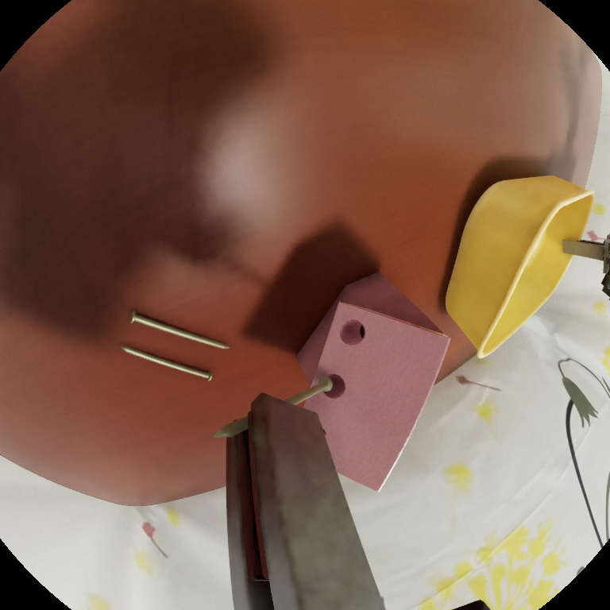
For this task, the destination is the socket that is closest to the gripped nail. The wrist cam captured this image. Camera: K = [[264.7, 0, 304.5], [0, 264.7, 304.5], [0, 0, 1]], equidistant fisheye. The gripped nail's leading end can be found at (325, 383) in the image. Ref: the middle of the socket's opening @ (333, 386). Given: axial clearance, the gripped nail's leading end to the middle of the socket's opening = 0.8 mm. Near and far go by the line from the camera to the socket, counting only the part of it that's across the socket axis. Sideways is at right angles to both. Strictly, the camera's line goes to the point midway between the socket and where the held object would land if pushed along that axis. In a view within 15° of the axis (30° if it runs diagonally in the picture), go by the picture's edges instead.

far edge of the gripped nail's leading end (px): (319, 386)
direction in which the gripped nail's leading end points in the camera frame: [0.46, 0.06, 0.88]
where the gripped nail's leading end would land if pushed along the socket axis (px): (326, 383)
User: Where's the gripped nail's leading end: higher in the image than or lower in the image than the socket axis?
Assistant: higher
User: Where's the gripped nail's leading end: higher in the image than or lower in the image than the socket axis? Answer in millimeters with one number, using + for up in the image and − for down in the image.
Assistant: 2.2
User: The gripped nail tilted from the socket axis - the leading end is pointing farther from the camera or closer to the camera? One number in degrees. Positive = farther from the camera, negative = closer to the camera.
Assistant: -1
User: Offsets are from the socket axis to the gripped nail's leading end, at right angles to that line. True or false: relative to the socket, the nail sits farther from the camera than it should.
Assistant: True
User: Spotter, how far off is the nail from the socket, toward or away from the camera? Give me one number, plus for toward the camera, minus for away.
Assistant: -2.0 mm
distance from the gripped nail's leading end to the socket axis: 3.0 mm
